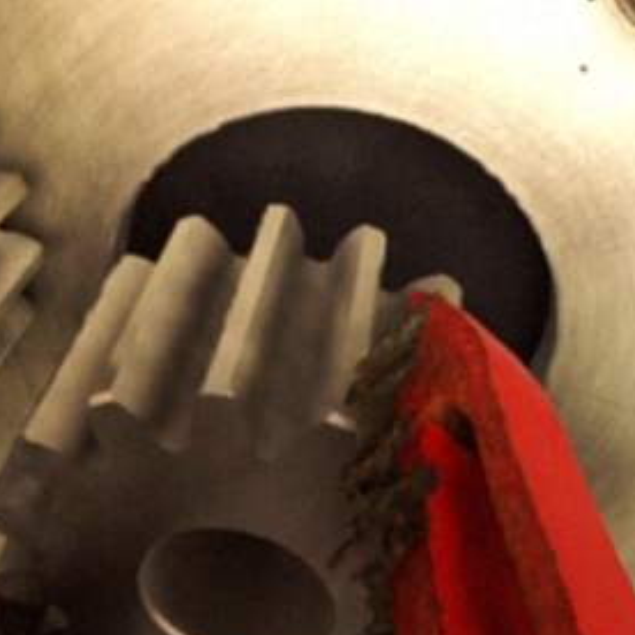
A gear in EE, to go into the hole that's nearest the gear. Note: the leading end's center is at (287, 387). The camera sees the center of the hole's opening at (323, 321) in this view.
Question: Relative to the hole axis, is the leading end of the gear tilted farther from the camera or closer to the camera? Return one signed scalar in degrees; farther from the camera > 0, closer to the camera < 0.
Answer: -4.9

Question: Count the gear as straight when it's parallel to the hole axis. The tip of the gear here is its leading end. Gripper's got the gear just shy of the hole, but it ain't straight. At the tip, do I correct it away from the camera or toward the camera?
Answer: Away

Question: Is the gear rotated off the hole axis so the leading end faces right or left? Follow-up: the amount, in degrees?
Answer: Right, 0.4°

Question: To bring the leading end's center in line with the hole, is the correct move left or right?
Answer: Right

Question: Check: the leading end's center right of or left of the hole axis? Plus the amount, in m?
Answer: Left, 0.002 m

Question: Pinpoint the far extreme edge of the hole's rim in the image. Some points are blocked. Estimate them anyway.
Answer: (285, 492)

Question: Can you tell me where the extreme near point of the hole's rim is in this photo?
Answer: (370, 113)

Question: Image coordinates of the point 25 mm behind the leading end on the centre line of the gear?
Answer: (235, 598)

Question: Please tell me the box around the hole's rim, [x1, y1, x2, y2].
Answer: [107, 108, 557, 498]

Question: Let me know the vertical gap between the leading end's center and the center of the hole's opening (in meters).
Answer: 0.013 m

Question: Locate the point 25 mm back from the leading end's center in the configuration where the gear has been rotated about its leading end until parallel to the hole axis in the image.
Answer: (241, 580)

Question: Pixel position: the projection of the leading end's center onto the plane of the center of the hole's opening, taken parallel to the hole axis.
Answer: (304, 317)
